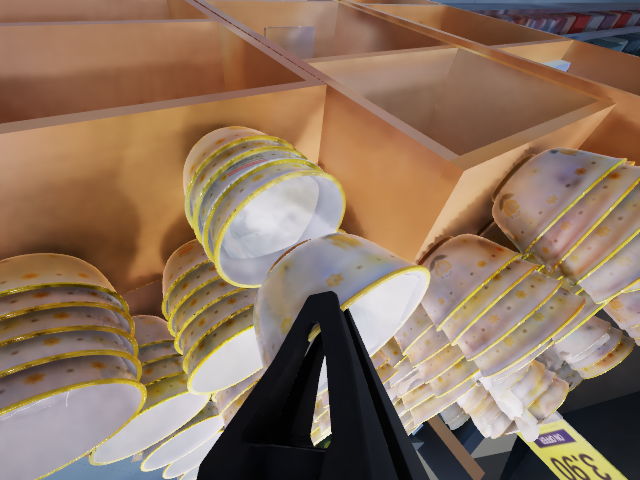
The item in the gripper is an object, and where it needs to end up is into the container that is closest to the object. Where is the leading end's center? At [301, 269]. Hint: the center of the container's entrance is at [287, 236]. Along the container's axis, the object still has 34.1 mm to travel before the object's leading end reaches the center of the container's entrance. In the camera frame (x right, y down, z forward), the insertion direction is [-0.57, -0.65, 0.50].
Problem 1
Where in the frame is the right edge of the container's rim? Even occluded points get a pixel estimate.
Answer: [341, 194]
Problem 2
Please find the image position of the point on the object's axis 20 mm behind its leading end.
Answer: [316, 288]
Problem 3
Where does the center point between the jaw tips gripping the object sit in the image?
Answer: [326, 297]
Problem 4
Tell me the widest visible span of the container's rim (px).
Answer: 142 px
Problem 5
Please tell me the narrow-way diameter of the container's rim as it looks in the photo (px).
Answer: 83 px
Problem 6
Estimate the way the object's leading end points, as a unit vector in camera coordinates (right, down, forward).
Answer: [-0.57, -0.61, 0.55]
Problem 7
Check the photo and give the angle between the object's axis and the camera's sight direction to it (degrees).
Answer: 58.6 deg
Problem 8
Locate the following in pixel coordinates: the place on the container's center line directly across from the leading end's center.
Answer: [311, 265]
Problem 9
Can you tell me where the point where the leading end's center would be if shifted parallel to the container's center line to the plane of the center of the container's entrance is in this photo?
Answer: [277, 239]
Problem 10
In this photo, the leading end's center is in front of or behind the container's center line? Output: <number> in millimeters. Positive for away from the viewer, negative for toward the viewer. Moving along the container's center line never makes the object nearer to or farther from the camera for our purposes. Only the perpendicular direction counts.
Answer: -5.1
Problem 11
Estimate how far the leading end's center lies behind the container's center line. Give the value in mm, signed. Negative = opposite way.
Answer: -5.1
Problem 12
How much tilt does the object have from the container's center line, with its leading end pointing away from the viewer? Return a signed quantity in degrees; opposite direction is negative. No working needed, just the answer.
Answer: 3.3
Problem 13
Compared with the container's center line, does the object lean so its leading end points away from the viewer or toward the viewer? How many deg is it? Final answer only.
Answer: Away, 3.3 deg
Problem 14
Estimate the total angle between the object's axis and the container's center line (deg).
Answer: 3.4 deg
